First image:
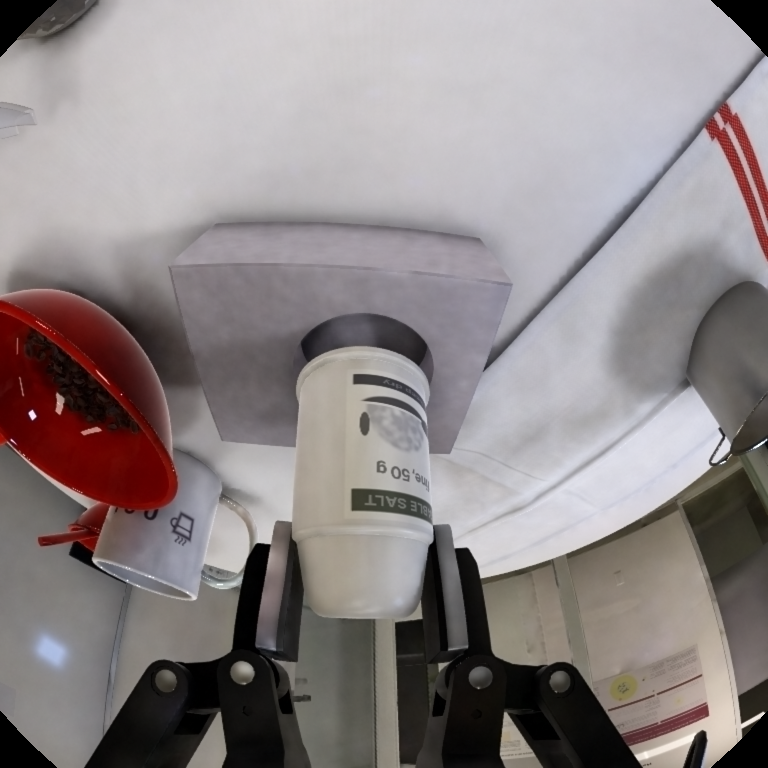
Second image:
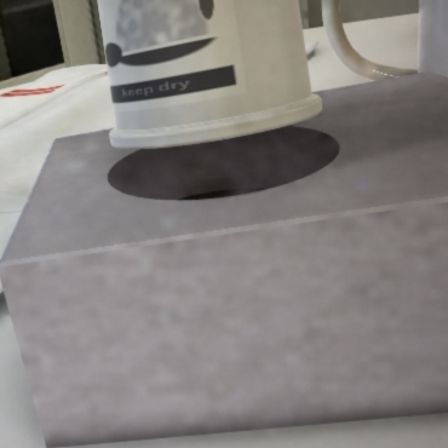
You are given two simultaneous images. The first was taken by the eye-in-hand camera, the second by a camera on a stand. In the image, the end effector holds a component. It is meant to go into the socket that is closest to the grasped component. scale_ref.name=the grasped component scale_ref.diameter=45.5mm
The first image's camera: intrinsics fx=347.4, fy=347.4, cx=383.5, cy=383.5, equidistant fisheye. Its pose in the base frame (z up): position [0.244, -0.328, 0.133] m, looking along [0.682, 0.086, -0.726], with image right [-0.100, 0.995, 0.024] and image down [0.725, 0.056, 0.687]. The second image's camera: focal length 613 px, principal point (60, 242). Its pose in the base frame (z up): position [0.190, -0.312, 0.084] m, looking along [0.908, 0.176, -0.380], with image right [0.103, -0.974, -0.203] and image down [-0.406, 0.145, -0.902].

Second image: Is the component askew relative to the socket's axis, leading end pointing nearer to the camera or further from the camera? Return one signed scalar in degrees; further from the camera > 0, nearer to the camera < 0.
-8
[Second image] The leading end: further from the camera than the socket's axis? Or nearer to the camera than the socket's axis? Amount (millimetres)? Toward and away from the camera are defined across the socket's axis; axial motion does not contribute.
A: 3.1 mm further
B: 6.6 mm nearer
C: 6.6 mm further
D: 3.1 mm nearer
A
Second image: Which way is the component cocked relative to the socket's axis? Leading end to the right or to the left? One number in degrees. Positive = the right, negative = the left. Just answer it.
1
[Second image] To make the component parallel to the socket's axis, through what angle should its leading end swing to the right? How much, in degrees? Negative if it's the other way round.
-1
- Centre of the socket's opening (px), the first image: (363, 373)
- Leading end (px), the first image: (362, 392)
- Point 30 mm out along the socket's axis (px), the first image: (361, 442)
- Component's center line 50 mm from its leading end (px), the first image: (359, 538)
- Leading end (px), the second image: (211, 127)
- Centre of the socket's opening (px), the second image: (217, 158)
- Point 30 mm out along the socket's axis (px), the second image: (201, 17)
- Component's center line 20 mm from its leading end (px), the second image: (200, 34)
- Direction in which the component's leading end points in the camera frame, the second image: [0.19, 0.95, 0.25]
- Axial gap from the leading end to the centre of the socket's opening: 6.3 mm
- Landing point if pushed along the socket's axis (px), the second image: (214, 154)
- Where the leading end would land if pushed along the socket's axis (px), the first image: (363, 380)
